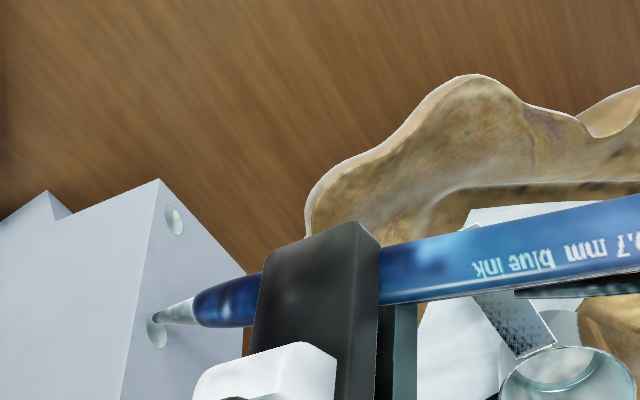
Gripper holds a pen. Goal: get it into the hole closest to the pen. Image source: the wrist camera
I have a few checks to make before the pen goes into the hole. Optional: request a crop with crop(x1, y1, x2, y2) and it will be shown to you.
crop(100, 220, 280, 400)
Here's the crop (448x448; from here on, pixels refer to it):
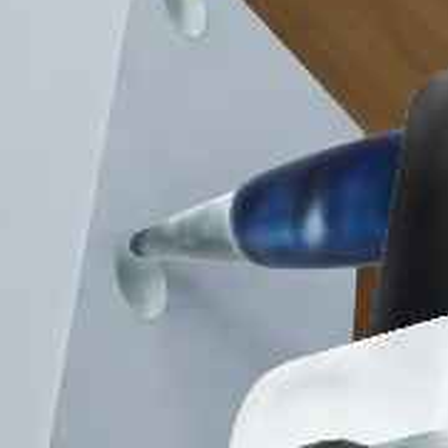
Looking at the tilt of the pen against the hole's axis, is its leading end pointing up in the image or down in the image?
up
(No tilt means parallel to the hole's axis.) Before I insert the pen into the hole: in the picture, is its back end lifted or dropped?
Dropped
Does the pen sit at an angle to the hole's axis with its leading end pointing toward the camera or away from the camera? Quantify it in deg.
19° away
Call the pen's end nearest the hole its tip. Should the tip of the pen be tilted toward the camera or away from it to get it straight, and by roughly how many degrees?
Toward the camera, 19°
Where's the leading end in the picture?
(133, 246)
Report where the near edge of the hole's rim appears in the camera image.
(119, 284)
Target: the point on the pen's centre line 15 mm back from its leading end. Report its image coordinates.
(245, 226)
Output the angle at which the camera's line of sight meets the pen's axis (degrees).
39
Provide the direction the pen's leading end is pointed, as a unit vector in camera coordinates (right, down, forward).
[-0.78, 0.21, 0.60]
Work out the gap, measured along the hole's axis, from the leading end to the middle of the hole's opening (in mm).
0.4
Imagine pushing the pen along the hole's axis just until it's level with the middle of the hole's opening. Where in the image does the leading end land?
(129, 247)
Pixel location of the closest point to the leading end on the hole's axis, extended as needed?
(145, 274)
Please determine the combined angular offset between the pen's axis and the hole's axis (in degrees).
20
